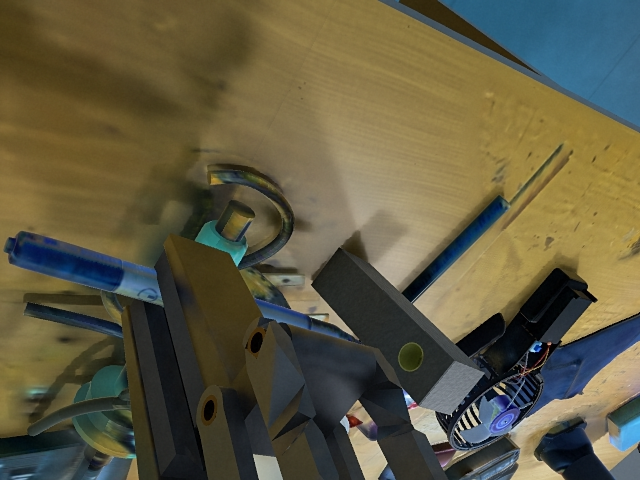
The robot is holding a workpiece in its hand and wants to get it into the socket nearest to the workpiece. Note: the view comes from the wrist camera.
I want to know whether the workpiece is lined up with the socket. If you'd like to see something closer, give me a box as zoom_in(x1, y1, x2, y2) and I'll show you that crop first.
zoom_in(330, 310, 430, 410)
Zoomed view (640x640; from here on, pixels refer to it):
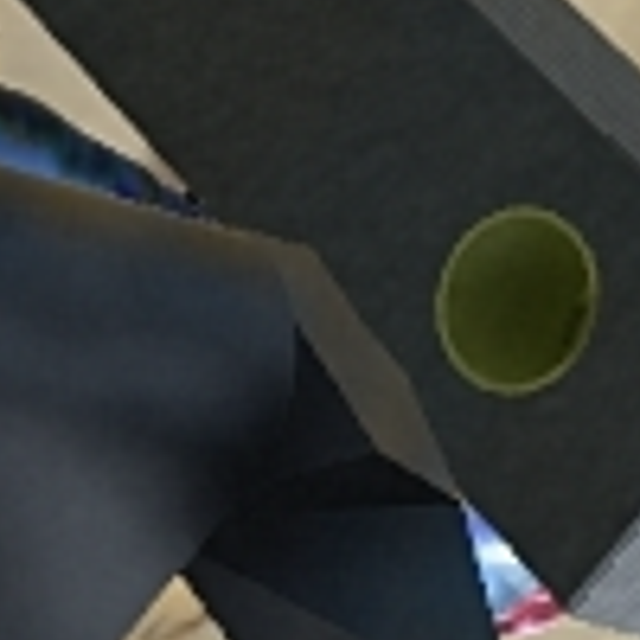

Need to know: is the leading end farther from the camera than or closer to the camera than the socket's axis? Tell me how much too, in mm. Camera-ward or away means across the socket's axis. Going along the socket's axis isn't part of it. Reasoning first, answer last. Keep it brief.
Leading end at (210, 229), socket at (516, 299)
Gap along the axis ≈ 19.6 mm
Pushed straight in, it lands at (396, 295)
Its miss has a component of 115.5 px farther from the camera
Scale that way ≈ 13.9 px/mm
Offset = 115.5 / 13.9 = 8.3 mm
Final answer: 8.3 mm farther

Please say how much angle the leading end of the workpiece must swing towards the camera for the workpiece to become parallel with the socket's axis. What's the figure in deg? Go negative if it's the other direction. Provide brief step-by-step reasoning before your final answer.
If it were straight, the workpiece would be seen about 38° from end-on
It's seen about 49° from end-on
Its tail end leans 49 - 38 = 11° farther from the camera, so its leading end points closer to the camera
Final answer: -11

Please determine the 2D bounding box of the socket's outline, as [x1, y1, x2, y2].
[444, 215, 590, 385]

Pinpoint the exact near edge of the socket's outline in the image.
(585, 324)

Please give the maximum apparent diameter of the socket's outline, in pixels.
171

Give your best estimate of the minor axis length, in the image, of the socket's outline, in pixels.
144

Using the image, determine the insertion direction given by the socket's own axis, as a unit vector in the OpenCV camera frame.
[0.63, 0.33, 0.71]

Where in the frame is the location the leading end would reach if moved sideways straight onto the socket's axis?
(334, 231)

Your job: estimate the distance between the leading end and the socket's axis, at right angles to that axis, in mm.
8.6
